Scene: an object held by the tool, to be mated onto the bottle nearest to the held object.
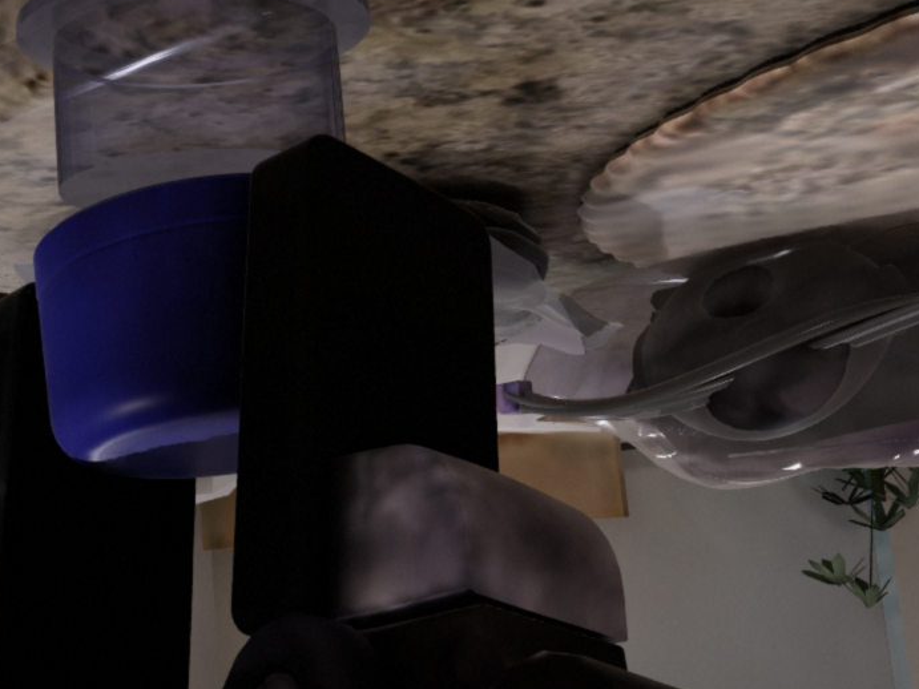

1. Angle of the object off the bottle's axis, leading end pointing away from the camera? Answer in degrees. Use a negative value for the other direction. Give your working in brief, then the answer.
Leading end at (209, 239)
10 mm back along its center line: (223, 348)
If it were straight, that would be at (216, 352)
The difference has a component of 2.3 px towards the camera
At about 1.64 px/mm, that's 2.3 / 1.64 = 1.4 mm
Its rear end leans asin(1.4 / 10) = 8° that way, so its leading end points away from the camera
=> +8
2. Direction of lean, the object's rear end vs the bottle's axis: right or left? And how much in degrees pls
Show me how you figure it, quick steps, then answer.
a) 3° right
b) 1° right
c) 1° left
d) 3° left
Leading end at (209, 239)
10 mm back along its center line: (223, 348)
If it were straight, that would be at (216, 352)
The difference has a component of 7.3 px right
At about 11.61 px/mm, that's 7.3 / 11.61 = 0.6 mm
Its rear end leans asin(0.6 / 10) = 3° that way, so its leading end points left
=> a
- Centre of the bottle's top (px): (204, 187)
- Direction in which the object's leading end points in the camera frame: [-0.13, -0.92, 0.37]
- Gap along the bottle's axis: 4.9 mm
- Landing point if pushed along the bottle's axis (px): (206, 185)
